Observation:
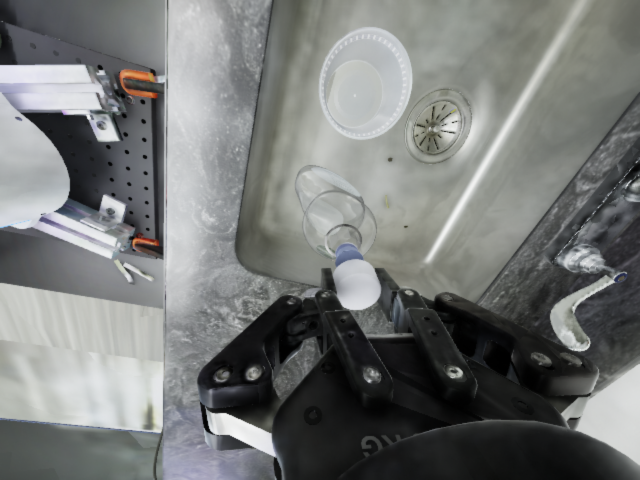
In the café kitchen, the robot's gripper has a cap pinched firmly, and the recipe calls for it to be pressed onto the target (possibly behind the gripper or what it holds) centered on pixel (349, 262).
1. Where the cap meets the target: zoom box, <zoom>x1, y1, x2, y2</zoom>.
<zoom>300, 230, 400, 330</zoom>
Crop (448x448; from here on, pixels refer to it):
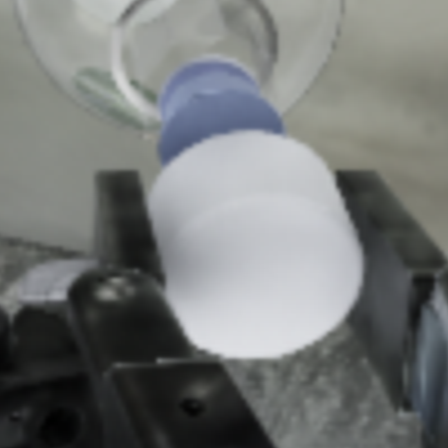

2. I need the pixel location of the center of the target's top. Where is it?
(222, 146)

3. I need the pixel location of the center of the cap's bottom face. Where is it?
(240, 213)

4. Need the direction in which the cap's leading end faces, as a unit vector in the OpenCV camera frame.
[-0.05, -0.46, 0.89]

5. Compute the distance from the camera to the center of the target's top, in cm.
16.5 cm

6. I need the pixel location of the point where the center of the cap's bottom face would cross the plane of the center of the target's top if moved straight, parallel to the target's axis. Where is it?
(238, 206)

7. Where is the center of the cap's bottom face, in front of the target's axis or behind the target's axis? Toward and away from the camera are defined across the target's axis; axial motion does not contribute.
behind

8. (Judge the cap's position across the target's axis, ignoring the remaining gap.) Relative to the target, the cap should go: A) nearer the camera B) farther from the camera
A

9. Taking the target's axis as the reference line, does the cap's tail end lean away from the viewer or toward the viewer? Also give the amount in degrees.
1° away
